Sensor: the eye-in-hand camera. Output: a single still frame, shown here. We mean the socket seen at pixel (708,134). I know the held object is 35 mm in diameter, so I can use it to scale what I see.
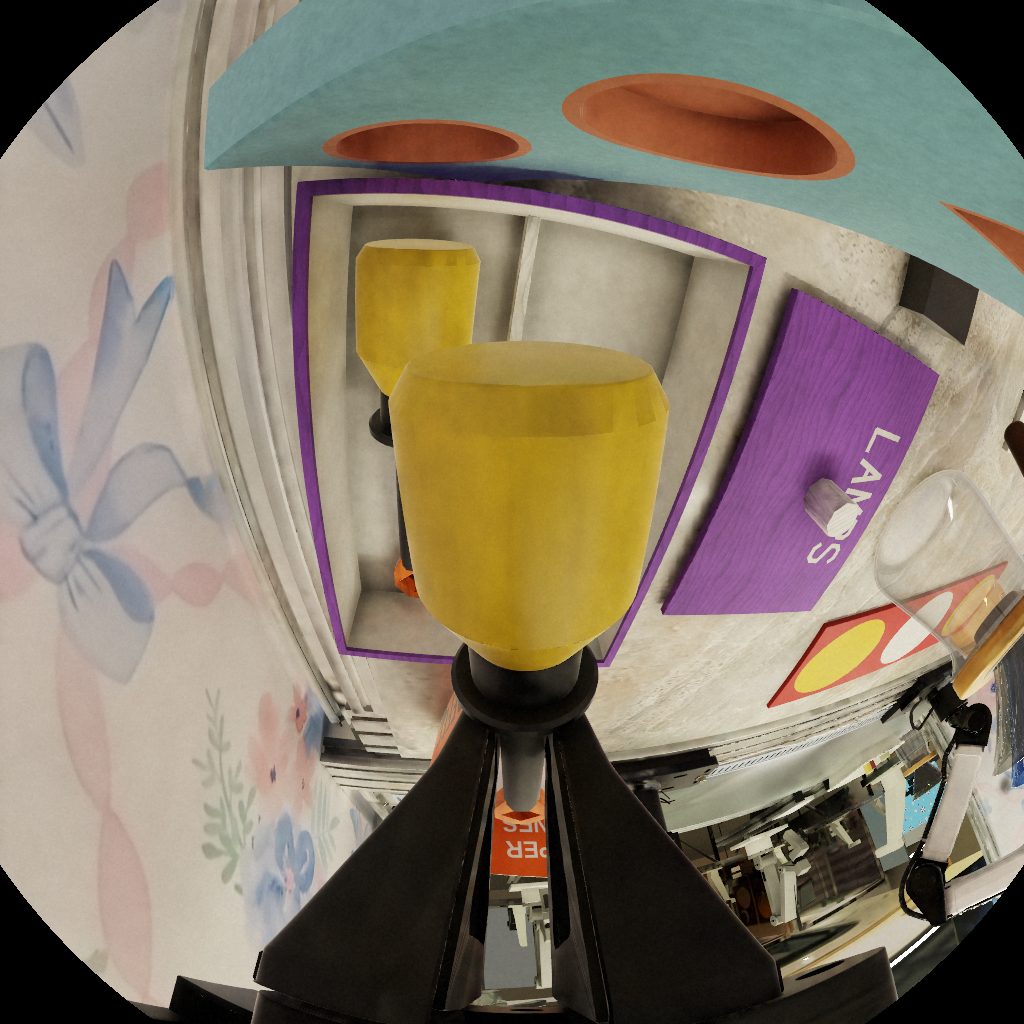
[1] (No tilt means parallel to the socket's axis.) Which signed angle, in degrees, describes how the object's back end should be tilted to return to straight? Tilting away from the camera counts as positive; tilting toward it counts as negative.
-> +3°

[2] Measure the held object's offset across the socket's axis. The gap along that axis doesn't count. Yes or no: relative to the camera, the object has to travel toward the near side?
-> No

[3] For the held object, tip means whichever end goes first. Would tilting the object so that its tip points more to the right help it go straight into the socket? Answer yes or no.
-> yes

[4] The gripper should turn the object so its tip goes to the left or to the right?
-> So the tip goes to the right.

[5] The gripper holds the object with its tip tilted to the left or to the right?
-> The tip is tilted to the left.

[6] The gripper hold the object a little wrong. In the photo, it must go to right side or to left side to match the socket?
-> Right side
